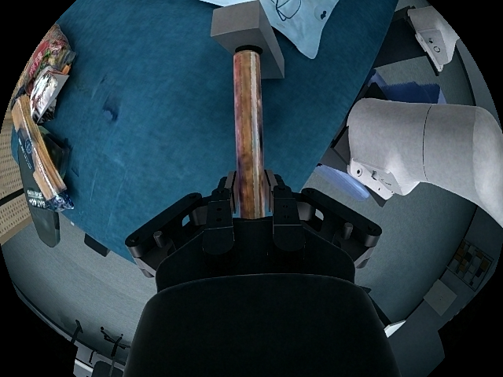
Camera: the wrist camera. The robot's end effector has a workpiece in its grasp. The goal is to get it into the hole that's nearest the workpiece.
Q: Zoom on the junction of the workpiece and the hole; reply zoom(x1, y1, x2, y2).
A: zoom(190, 30, 300, 140)
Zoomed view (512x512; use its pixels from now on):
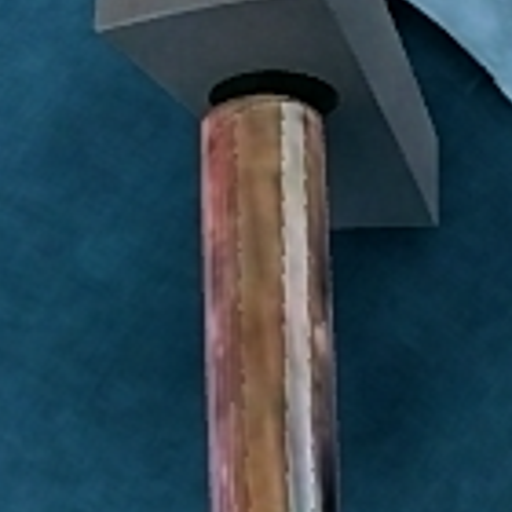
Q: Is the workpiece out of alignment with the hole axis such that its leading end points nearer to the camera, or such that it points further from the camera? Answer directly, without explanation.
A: further
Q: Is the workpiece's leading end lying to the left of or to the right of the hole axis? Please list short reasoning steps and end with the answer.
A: Leading end at (261, 118), hole at (274, 99)
Gap along the axis ≈ 4.7 mm
Pushed straight in, it lands at (262, 99)
Its miss has a component of 11.9 px to the left
Scale that way ≈ 5.03 px/mm
Offset = 11.9 / 5.03 = 2.4 mm
Answer: left
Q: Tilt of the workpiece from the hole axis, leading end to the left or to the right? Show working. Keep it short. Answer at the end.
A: Leading end at (261, 118)
50 mm back along its center line: (269, 343)
If it were straight, that would be at (255, 348)
The difference has a component of 14.4 px to the right
At about 5.28 px/mm, that's 14.4 / 5.28 = 2.7 mm
Its back end leans asin(2.7 / 50) = 3° that way, so its leading end points to the left
Answer: left
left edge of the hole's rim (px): (208, 98)
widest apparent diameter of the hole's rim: 131 px
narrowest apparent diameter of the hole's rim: 53 px
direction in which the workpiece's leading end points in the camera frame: [-0.04, -0.97, -0.22]
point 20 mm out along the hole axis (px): (271, 184)
